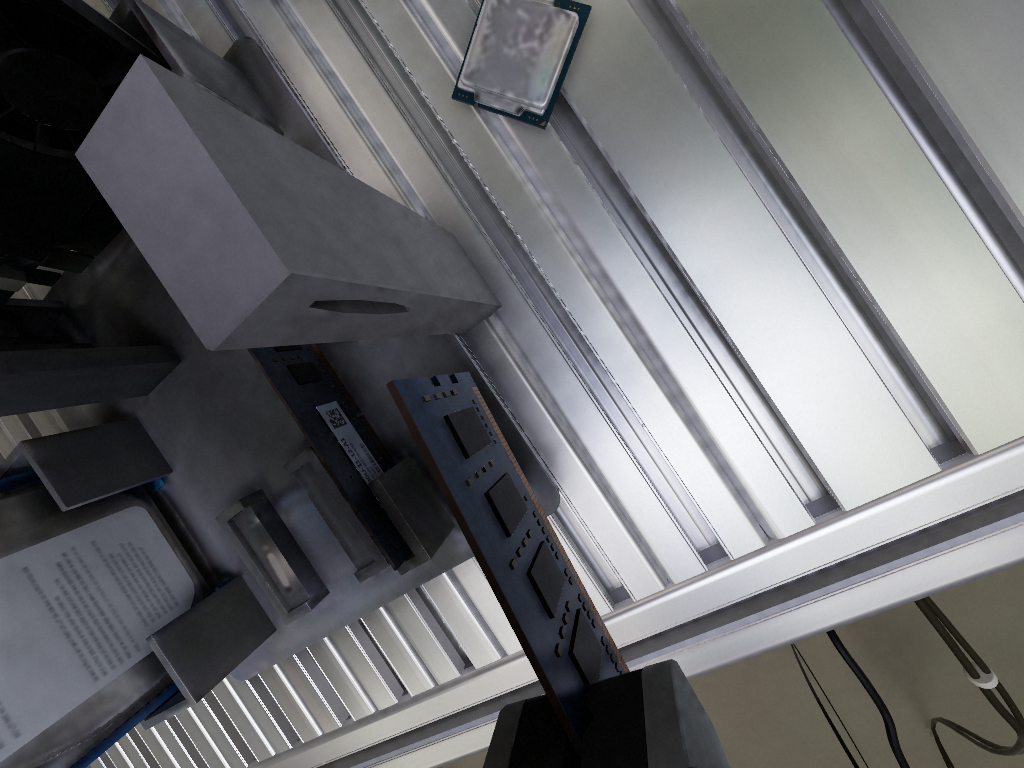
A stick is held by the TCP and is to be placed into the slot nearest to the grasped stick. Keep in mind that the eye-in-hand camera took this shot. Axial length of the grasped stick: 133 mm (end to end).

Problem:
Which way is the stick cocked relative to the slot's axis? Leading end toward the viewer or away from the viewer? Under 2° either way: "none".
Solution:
away
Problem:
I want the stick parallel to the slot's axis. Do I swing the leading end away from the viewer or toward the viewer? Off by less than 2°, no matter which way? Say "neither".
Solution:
toward
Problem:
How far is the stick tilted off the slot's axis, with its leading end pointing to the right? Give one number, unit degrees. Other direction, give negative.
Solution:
6
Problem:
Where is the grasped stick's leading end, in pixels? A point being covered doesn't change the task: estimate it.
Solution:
[435, 376]
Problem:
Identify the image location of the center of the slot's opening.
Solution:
[371, 307]
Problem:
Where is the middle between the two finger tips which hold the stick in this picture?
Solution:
[606, 708]
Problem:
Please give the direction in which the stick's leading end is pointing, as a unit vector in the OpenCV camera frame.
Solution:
[-0.48, -0.88, 0.07]
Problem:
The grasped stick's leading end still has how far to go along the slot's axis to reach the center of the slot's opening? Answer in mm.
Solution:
17.7 mm
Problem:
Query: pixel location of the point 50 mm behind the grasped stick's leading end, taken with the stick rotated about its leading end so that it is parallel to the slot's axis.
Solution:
[582, 593]
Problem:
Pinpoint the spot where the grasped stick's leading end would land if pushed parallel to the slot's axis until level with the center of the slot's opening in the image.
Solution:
[383, 300]
